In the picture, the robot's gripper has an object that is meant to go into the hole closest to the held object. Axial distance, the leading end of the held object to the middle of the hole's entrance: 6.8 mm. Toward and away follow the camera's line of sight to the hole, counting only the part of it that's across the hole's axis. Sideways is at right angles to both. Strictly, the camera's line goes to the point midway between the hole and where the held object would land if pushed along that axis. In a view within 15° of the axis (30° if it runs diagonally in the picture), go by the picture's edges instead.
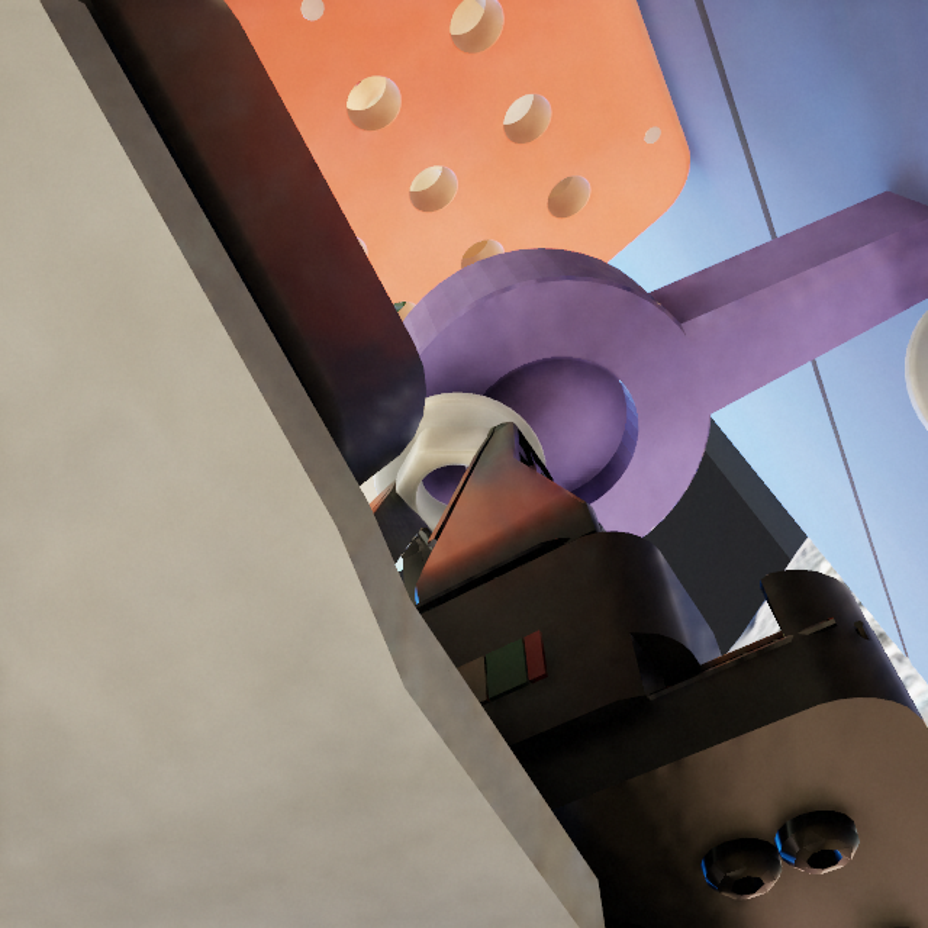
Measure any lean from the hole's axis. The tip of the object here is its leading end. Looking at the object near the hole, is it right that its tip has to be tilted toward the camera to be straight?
Yes
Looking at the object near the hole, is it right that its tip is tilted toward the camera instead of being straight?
No
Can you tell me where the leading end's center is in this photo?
[459, 470]
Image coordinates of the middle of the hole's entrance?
[551, 441]
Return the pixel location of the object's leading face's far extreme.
[490, 539]
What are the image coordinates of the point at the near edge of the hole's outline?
[520, 365]
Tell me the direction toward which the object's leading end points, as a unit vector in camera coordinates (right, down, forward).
[0.05, -0.45, 0.89]
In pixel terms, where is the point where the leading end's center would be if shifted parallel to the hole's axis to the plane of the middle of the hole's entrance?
[454, 454]
